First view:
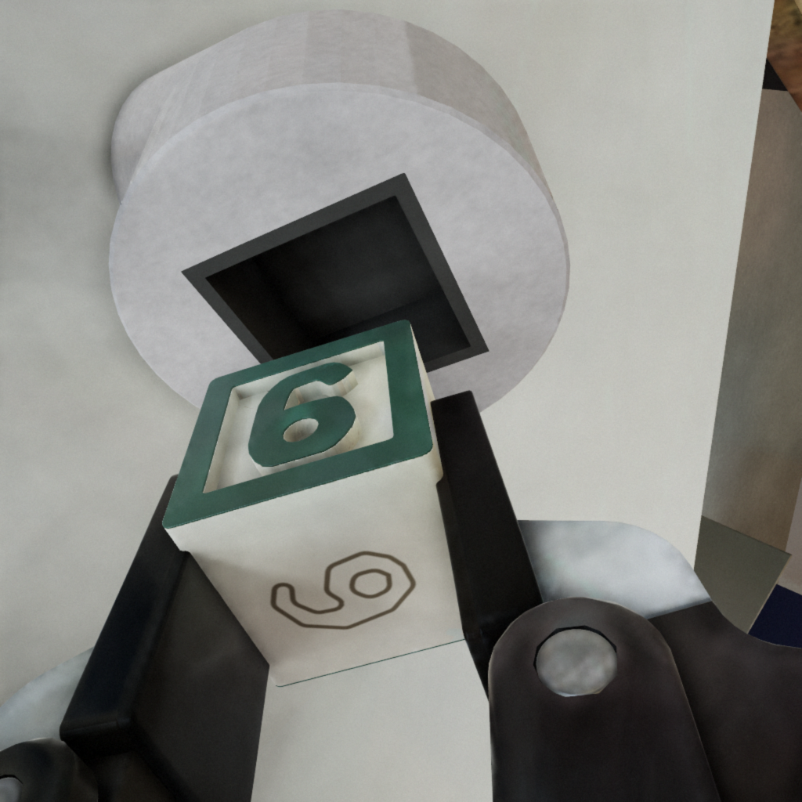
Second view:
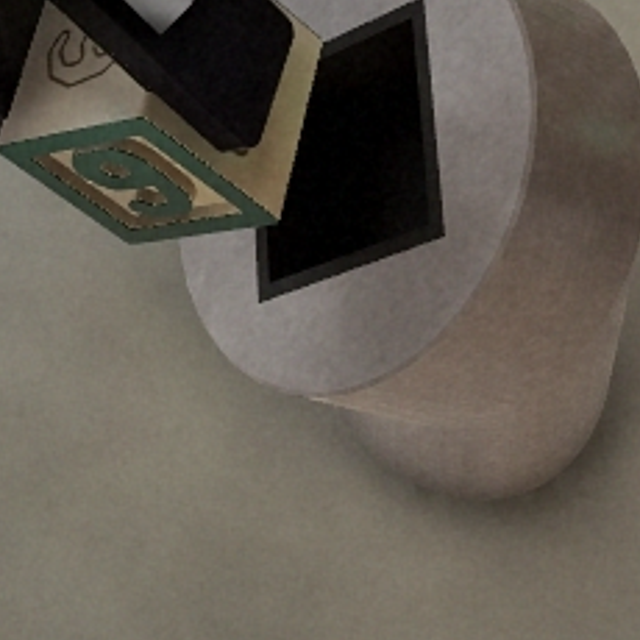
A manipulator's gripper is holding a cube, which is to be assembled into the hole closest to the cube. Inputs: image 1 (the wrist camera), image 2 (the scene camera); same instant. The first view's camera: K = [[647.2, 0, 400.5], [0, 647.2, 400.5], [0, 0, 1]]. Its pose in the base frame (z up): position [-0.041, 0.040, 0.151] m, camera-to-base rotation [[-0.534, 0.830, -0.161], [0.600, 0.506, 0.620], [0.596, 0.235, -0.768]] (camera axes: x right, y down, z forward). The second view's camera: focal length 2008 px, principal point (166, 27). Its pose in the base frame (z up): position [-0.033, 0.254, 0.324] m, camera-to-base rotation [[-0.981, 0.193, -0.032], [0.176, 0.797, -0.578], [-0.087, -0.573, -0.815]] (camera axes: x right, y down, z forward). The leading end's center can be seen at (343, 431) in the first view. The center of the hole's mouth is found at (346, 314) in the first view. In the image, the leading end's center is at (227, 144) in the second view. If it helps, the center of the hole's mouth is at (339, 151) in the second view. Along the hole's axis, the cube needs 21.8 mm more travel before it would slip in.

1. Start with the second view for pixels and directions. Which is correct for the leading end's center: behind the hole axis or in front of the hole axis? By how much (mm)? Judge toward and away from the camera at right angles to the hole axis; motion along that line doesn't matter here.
Behind, 0.3 mm

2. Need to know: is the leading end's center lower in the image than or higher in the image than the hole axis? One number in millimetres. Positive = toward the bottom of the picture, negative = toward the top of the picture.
4.5

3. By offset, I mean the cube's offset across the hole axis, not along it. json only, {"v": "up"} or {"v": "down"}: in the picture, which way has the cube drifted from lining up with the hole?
{"v": "down"}

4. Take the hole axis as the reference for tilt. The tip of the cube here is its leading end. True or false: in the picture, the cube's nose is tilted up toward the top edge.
False

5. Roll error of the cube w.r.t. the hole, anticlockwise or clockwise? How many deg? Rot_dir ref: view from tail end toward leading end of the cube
Clockwise, 8°

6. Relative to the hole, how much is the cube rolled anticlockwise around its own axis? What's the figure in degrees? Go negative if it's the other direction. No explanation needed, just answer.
-8
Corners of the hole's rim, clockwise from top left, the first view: (203, 277), (395, 195), (471, 346), (310, 403)
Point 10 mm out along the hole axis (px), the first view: (346, 355)
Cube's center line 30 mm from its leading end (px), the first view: (344, 585)
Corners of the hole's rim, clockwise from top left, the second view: (259, 87), (412, 17), (430, 224), (269, 283)
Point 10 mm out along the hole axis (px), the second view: (294, 135)
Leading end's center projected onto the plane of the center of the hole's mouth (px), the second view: (329, 179)
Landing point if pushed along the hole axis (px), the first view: (343, 334)
